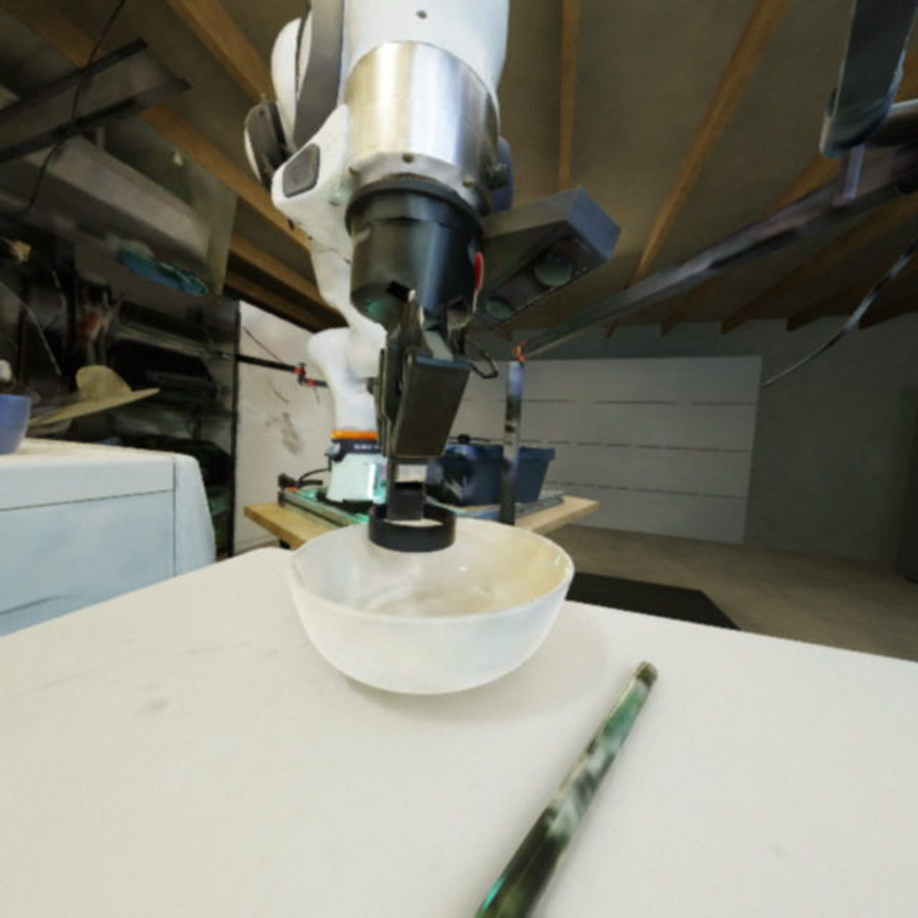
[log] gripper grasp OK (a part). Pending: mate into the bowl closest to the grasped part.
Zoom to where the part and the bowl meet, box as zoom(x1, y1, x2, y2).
zoom(110, 250, 620, 760)
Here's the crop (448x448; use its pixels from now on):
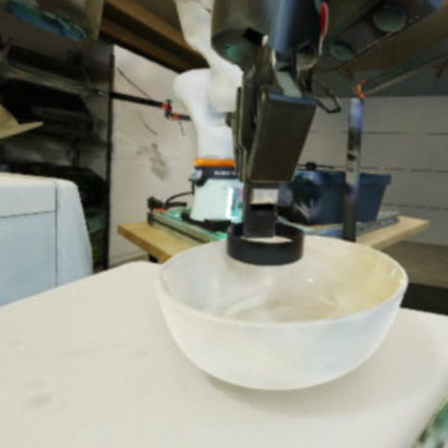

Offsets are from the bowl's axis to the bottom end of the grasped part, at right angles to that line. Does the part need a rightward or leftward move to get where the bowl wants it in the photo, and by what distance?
Rightward, 12.1 mm

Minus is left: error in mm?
-12.1 mm

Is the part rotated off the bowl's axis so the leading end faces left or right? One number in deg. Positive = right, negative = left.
-3

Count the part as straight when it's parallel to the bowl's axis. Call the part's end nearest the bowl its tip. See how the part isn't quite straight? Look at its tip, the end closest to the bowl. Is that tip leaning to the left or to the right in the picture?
Left

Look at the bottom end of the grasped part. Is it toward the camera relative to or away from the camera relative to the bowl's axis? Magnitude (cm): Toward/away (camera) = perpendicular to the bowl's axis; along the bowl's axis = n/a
1.54 cm away

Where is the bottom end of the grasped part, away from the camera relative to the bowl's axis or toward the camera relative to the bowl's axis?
Away

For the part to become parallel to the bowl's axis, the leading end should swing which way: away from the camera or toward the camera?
Toward

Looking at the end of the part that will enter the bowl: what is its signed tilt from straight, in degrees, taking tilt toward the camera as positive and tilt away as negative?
-3°

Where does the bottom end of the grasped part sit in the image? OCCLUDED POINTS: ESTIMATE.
(265, 251)

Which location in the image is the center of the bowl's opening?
(284, 262)

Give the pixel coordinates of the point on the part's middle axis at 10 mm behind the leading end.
(266, 236)

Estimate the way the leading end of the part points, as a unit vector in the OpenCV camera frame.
[-0.10, 0.99, 0.10]

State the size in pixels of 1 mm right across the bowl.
1.7

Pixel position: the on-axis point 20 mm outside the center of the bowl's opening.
(285, 230)

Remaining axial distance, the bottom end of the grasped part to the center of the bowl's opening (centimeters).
0.20 cm

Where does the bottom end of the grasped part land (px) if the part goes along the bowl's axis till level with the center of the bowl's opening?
(265, 254)
